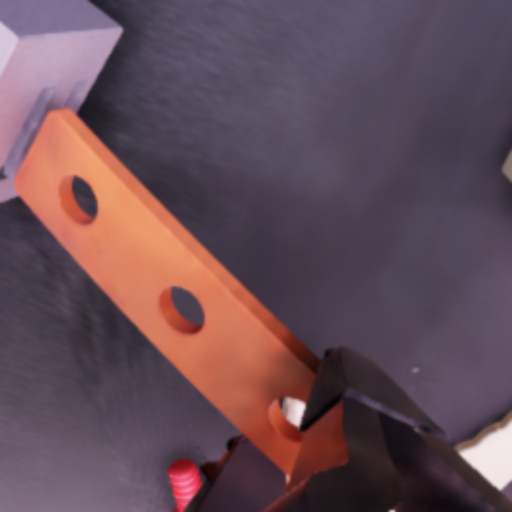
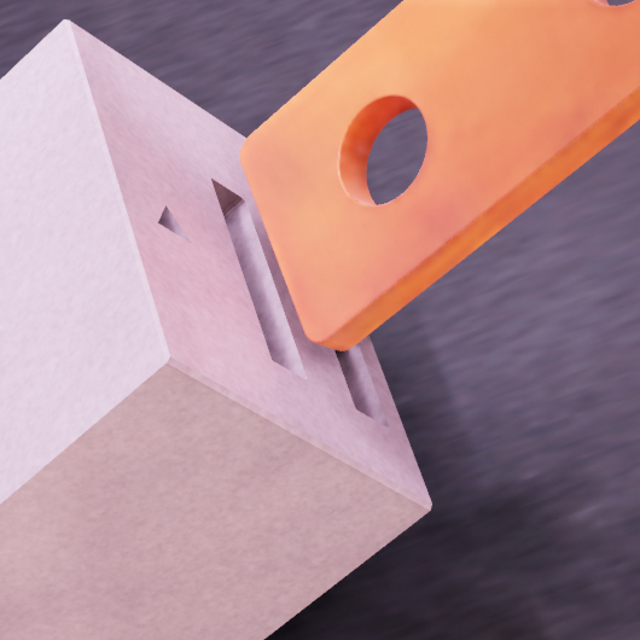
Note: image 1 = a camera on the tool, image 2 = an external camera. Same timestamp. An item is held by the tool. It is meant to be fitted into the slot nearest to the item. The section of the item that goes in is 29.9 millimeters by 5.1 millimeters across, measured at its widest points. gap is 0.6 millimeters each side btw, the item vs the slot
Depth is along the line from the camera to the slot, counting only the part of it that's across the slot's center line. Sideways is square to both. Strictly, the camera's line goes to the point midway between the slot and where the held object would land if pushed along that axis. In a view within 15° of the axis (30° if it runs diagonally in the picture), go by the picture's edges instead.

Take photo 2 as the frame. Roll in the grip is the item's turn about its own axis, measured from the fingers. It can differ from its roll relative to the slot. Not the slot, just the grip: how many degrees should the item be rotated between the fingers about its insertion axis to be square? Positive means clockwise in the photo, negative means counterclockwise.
10°
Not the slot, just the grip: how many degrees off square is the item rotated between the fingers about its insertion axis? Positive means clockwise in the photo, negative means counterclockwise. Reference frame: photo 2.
-10°
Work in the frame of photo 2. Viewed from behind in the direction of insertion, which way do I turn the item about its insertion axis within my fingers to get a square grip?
Clockwise
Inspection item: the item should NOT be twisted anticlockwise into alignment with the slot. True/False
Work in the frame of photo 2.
True
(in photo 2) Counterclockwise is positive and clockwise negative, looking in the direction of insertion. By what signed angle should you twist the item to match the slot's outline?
-10°
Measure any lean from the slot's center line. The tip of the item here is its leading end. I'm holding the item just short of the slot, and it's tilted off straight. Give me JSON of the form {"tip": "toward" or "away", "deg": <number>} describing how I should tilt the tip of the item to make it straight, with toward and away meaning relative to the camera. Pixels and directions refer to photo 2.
{"tip": "toward", "deg": 6}
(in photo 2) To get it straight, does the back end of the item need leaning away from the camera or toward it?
Away from the camera
